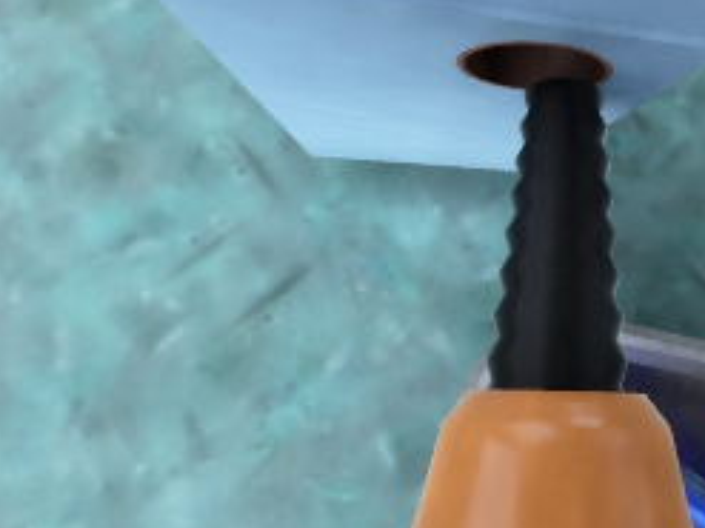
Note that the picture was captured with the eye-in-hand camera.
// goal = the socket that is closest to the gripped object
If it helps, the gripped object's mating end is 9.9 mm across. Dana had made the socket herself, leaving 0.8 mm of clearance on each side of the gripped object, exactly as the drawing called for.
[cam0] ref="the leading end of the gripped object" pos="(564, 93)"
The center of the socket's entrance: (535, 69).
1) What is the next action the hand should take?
Swing the gripped object's rear end 13° away from the viewer, pivoting on its leading end. Move the gripped object 2.5 mm to the left and 2.5 mm toward the viewer. Then guide it straight in.
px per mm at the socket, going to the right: 12.4
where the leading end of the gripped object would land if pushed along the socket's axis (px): (565, 80)
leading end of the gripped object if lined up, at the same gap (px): (534, 83)
